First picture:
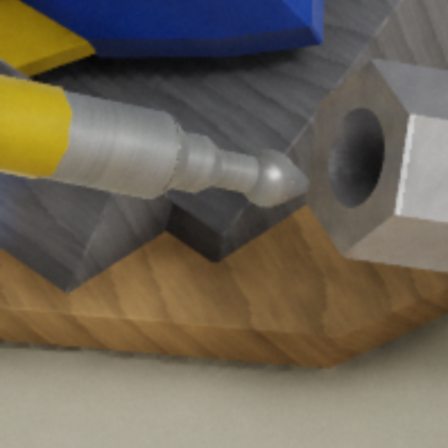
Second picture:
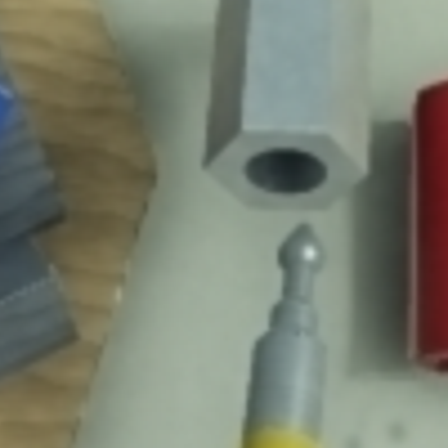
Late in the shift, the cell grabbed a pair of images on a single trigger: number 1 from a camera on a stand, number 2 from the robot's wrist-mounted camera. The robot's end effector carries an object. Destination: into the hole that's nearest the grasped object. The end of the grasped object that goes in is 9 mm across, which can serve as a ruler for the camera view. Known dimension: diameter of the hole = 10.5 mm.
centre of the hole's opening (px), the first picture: (356, 157)
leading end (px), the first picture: (305, 186)
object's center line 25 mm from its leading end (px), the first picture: (93, 142)
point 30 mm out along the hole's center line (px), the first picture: (107, 119)
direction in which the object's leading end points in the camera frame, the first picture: [0.81, 0.17, 0.56]
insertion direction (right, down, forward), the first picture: [0.79, 0.12, 0.60]
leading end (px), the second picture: (304, 226)
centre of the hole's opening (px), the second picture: (285, 172)
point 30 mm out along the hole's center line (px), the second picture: (274, 388)
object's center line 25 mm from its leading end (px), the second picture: (284, 405)
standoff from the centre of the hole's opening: 6.2 mm
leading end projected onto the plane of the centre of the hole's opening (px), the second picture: (306, 184)
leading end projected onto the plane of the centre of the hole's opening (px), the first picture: (355, 193)
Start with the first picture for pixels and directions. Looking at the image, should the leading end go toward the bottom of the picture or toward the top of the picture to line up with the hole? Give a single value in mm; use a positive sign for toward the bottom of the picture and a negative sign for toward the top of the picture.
-3.7
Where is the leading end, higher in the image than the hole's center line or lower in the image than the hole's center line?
lower
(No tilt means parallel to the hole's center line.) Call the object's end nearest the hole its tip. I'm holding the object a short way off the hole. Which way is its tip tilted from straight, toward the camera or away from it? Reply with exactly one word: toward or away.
toward
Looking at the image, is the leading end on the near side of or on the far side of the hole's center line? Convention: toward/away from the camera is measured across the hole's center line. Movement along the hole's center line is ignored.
near side
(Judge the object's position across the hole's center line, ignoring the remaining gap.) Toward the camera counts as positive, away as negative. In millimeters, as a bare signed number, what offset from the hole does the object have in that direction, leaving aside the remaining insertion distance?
0.9
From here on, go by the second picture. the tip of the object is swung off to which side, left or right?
right
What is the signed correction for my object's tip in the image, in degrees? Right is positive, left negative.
-3°
